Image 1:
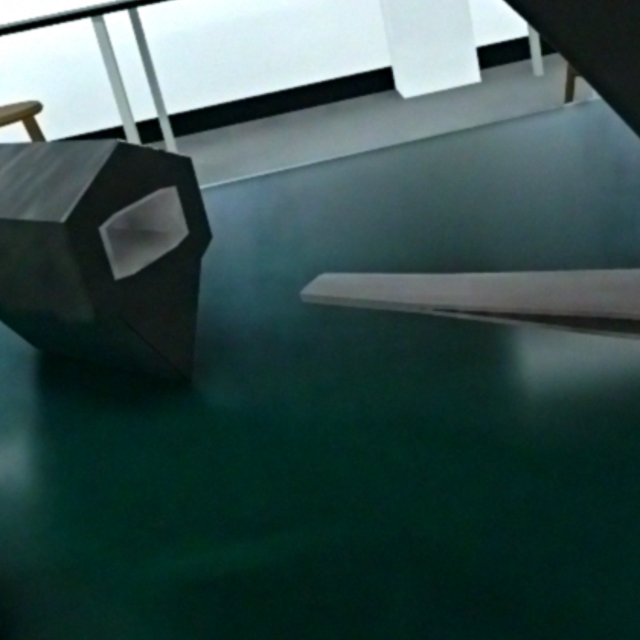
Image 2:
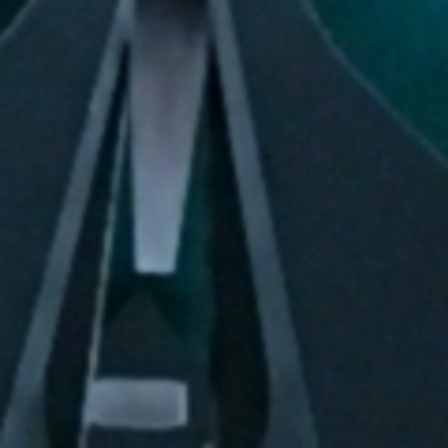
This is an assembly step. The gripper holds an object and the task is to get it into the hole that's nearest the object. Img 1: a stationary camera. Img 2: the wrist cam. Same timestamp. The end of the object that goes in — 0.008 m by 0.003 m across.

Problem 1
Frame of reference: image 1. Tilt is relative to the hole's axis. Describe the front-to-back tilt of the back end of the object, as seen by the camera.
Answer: Leaning toward the camera

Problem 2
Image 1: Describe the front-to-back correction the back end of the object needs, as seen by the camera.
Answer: Leaning away from the camera

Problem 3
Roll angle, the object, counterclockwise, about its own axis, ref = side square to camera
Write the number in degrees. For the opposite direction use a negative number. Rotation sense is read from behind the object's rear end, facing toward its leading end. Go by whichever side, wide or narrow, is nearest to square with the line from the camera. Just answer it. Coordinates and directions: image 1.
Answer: 30

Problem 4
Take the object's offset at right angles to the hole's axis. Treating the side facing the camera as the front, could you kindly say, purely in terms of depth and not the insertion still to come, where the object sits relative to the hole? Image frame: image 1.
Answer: In front of it

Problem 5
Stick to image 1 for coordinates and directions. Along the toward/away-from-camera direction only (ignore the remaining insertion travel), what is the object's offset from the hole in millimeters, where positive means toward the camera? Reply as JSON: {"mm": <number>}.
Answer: {"mm": 0.7}

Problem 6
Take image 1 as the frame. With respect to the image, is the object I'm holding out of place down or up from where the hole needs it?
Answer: down

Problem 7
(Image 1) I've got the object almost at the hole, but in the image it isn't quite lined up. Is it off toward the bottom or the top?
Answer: bottom

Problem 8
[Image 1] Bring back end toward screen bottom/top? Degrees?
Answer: Toward screen bottom, 3°
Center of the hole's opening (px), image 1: (146, 230)
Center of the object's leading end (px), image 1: (313, 287)
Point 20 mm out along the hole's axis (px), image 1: (248, 237)
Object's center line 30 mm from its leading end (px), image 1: (544, 298)
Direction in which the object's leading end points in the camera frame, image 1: [-0.80, 0.09, 0.60]
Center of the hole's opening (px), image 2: (136, 402)
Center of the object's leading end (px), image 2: (154, 268)
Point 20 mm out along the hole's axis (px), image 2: (132, 337)
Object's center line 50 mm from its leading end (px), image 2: (169, 28)
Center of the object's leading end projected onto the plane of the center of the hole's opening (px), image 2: (159, 381)
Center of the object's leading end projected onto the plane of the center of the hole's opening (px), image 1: (137, 268)
